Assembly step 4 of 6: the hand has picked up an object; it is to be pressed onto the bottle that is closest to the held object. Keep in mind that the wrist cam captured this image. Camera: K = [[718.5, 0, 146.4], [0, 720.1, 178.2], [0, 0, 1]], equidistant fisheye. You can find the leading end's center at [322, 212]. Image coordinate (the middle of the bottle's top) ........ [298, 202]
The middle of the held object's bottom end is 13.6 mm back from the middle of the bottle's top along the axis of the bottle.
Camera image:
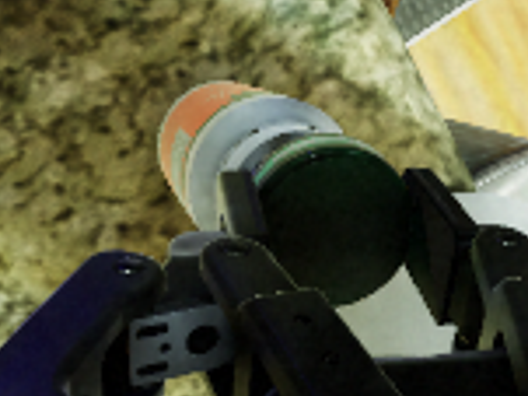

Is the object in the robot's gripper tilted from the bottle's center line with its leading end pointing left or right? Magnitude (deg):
8° right

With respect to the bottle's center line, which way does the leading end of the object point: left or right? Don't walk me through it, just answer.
right

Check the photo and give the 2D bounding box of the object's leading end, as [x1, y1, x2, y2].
[241, 132, 399, 285]

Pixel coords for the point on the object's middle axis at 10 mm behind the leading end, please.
[330, 227]

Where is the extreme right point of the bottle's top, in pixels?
[365, 200]

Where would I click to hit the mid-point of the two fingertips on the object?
[323, 203]

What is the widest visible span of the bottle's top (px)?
145

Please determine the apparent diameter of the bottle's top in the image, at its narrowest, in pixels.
133

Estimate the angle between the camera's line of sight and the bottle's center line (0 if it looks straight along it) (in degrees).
22

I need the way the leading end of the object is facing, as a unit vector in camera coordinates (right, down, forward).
[0.04, -0.31, 0.95]
